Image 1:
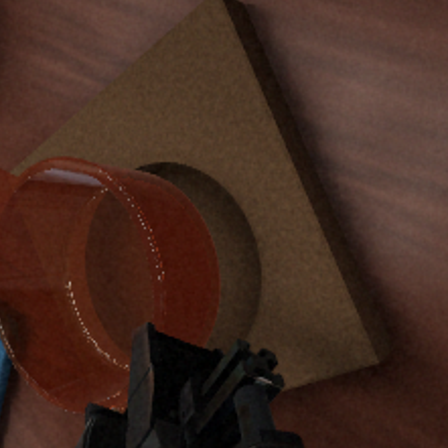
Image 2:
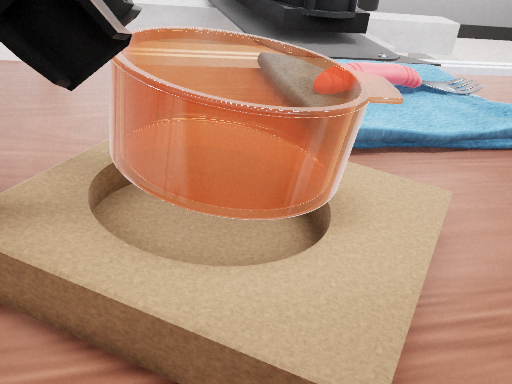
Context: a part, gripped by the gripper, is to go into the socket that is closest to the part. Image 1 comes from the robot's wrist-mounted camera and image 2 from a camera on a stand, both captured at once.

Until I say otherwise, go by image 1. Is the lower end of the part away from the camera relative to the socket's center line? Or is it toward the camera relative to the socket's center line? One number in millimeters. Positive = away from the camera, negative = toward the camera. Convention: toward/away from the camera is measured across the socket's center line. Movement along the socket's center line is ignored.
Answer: 5.2
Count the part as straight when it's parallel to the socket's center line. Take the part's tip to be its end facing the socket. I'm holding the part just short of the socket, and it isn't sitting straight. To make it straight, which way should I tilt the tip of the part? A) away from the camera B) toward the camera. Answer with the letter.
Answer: A
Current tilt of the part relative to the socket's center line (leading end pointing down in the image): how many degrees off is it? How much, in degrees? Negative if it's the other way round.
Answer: 2
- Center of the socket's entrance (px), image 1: [163, 273]
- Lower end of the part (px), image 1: [135, 278]
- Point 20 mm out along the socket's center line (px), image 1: [132, 280]
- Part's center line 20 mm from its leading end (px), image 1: [99, 283]
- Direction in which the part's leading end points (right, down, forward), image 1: [0.60, -0.14, 0.78]
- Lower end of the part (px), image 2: [225, 164]
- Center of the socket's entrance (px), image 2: [212, 195]
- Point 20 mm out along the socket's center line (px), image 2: [217, 145]
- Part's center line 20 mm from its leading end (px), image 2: [234, 112]
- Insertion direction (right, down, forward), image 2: [-0.13, 0.88, 0.46]
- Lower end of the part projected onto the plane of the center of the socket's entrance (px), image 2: [222, 192]
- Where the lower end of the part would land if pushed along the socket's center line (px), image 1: [153, 274]
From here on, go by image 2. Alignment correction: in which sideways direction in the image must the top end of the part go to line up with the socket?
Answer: Left
